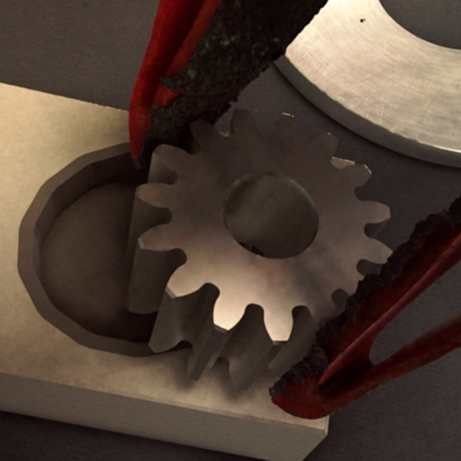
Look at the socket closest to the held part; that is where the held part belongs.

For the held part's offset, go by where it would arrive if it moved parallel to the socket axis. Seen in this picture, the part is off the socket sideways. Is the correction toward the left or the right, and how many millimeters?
Toward the left, 18.8 mm
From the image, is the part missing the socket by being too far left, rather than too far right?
No
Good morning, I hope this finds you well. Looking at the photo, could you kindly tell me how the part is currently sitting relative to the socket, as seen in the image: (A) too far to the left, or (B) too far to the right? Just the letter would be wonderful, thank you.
B
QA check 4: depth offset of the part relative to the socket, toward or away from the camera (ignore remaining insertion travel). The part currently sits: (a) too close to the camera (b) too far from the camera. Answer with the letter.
a
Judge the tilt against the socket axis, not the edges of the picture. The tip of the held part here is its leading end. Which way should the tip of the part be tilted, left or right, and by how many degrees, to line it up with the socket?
Right, 6 degrees
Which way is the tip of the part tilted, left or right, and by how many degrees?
Left, 6 degrees
